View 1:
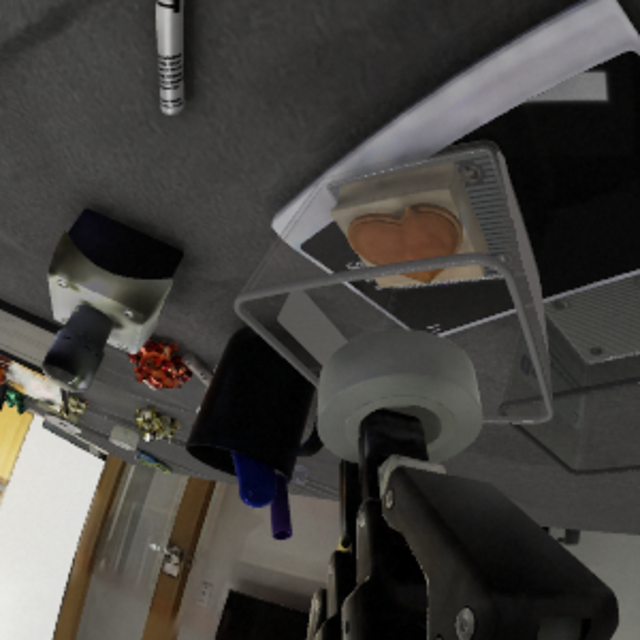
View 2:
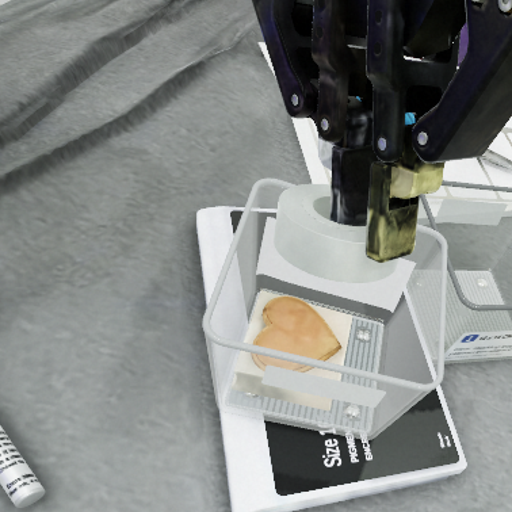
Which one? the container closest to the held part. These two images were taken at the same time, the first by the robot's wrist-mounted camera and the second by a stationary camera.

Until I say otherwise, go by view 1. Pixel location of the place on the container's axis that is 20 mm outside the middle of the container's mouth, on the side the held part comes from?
(393, 414)
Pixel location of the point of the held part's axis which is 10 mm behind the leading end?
(398, 407)
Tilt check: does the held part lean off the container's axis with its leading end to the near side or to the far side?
far side
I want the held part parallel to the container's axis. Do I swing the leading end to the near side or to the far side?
near side
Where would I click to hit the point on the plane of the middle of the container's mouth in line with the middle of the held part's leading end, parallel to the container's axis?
(403, 355)
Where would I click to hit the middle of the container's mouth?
(404, 365)
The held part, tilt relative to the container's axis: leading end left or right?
left
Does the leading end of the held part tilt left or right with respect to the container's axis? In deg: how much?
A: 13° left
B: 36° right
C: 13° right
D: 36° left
A
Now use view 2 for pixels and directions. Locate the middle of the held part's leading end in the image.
(337, 250)
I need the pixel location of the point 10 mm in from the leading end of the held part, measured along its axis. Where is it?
(341, 229)
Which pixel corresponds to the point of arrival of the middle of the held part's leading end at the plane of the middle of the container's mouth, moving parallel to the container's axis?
(331, 267)
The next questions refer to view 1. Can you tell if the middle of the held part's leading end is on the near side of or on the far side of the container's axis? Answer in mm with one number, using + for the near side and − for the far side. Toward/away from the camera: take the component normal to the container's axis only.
7.0
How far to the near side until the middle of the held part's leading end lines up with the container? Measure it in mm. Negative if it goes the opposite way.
-7.0
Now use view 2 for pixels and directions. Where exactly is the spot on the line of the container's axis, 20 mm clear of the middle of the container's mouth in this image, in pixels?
(356, 246)
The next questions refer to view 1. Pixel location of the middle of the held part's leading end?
(397, 384)
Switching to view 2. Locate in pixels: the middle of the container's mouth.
(344, 275)
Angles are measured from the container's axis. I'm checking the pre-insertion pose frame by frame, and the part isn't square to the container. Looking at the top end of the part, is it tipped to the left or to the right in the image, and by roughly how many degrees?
To the left, about 7°
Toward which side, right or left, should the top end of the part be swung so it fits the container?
right
